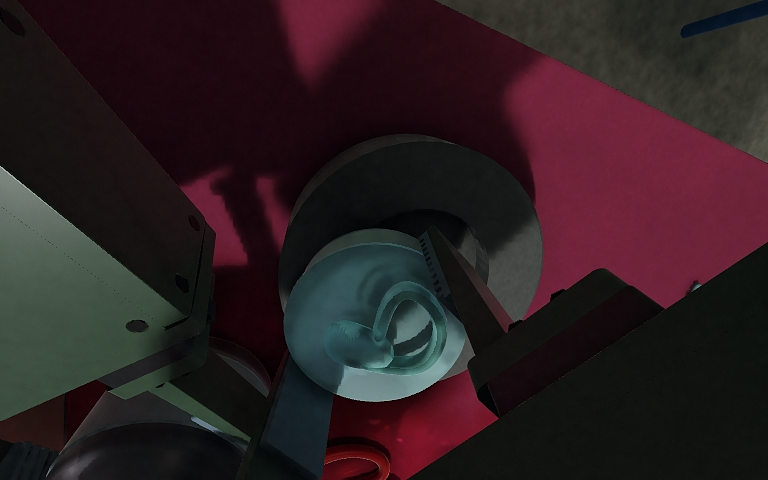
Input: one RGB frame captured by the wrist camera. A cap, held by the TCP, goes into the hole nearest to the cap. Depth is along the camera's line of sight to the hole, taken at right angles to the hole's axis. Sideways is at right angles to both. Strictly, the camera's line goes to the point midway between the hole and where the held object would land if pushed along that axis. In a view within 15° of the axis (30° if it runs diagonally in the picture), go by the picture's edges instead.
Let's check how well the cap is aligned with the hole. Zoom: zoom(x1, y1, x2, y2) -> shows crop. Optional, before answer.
zoom(220, 50, 650, 480)
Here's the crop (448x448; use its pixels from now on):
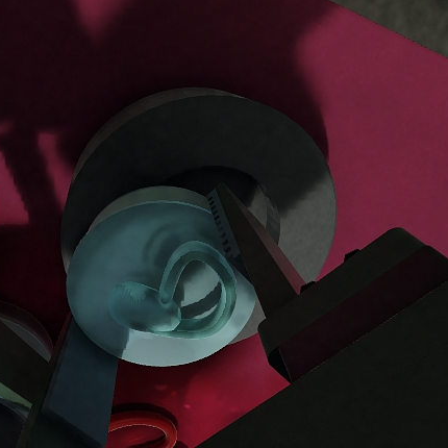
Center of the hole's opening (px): (206, 240)
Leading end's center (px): (162, 259)
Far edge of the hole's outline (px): (228, 299)
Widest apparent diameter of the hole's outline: 156 px
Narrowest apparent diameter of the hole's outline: 135 px
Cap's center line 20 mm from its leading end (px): (162, 288)
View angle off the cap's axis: 30°
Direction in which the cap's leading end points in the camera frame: [-0.02, -0.35, 0.94]
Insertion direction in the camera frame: [-0.16, -0.36, 0.92]
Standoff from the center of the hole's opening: 6.9 mm
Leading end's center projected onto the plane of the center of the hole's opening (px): (160, 251)
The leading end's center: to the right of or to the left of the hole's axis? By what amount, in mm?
Left, 19.8 mm
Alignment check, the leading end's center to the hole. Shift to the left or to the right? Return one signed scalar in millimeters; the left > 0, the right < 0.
-19.8
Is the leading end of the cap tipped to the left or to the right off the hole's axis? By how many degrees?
Right, 7°
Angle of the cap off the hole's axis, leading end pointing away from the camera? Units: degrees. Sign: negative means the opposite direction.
3
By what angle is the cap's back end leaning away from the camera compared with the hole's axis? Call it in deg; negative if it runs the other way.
-3
